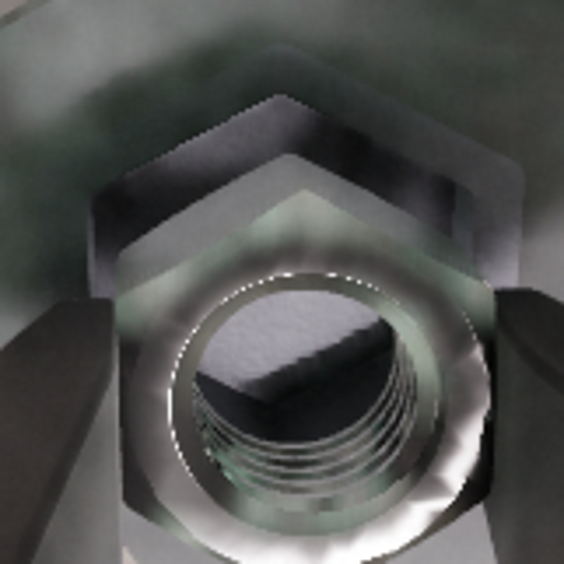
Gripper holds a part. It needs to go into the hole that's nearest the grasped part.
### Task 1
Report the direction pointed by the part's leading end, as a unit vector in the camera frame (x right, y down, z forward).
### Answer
[0.00, -0.18, 0.98]
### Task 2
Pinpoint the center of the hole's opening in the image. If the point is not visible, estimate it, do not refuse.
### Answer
(279, 290)
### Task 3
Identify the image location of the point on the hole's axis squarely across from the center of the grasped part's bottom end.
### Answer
(284, 335)
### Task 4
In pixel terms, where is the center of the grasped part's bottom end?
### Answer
(288, 337)
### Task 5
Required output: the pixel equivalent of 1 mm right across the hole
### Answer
13.8
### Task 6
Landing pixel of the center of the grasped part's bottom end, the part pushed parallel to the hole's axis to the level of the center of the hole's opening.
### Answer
(282, 292)
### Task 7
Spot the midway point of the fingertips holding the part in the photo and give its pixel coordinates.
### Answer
(267, 369)
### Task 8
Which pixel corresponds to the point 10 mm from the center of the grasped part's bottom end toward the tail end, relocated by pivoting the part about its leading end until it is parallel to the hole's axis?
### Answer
(299, 428)
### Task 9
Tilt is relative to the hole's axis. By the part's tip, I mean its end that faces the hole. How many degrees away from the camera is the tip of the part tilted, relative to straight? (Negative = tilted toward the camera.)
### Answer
15°
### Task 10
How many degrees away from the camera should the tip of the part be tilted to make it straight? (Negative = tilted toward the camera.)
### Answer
-15°
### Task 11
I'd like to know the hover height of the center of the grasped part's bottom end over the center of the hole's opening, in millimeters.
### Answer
5.7 mm
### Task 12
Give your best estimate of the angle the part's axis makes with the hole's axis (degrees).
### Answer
15°
